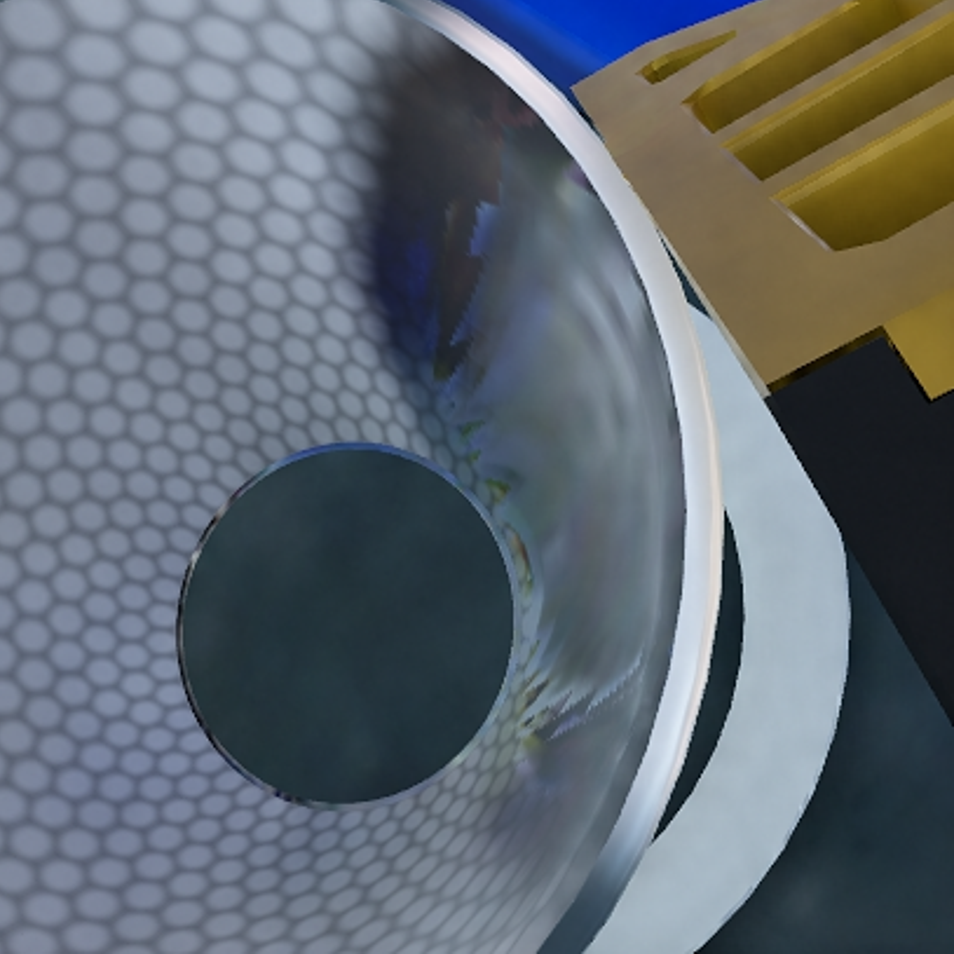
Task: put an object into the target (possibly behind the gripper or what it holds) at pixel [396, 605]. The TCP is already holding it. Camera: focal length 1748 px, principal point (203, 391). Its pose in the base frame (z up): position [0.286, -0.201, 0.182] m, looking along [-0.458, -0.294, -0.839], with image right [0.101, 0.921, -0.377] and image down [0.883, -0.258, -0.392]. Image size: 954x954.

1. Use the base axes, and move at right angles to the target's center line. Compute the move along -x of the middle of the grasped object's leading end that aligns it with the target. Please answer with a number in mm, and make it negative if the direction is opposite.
15
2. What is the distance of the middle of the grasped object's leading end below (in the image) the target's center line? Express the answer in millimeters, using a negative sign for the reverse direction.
14
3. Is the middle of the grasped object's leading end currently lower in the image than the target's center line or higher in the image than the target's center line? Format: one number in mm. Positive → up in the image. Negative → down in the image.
-14
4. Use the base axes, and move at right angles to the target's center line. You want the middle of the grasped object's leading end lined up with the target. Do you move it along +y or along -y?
-y
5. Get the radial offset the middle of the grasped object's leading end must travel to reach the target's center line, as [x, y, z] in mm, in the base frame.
[-14.7, -4.7, 0.0]
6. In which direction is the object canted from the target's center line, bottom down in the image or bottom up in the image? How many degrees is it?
Up, 9 deg
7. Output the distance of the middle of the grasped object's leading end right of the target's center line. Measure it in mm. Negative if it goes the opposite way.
6
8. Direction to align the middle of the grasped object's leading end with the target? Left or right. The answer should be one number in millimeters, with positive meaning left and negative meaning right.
6
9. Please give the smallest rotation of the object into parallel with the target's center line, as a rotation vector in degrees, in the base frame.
[-5, -8, 0]
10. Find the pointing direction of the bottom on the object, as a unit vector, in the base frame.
[-0.14, 0.08, -0.99]
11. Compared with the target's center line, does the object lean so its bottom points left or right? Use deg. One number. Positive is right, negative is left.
4
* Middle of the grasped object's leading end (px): (341, 621)
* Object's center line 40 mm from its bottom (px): (107, 539)
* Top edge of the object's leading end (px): (324, 427)
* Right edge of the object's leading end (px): (538, 595)
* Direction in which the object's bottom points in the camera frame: [0.43, 0.24, 0.87]
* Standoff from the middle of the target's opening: 39 mm
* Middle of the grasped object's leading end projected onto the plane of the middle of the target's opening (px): (463, 731)
